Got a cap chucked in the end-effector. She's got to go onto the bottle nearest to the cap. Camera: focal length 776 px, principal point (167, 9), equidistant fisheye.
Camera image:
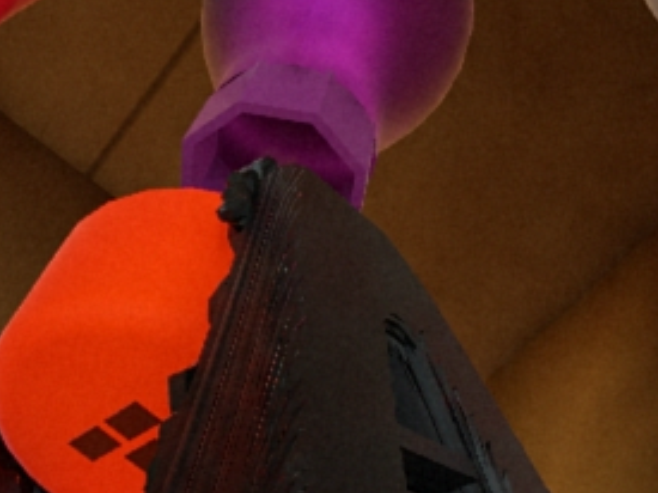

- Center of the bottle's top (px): (269, 189)
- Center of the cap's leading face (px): (203, 328)
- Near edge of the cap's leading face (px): (256, 202)
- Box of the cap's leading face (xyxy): [51, 188, 370, 438]
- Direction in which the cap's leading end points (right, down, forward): [0.28, -0.29, 0.91]
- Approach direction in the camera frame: [0.32, -0.34, 0.88]
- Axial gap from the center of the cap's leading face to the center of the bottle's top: 2.94 cm
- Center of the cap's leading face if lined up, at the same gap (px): (201, 352)
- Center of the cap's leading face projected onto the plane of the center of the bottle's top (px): (273, 167)
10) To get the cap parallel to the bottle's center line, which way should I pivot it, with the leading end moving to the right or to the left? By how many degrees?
Right, 2°
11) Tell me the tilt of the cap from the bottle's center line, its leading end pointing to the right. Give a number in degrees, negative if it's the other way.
-2
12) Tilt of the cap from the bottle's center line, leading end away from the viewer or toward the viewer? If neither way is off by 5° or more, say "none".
none
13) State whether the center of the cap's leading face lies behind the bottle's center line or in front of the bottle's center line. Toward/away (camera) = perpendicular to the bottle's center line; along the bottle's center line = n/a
In front
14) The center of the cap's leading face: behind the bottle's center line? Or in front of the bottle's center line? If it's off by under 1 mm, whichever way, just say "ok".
In front
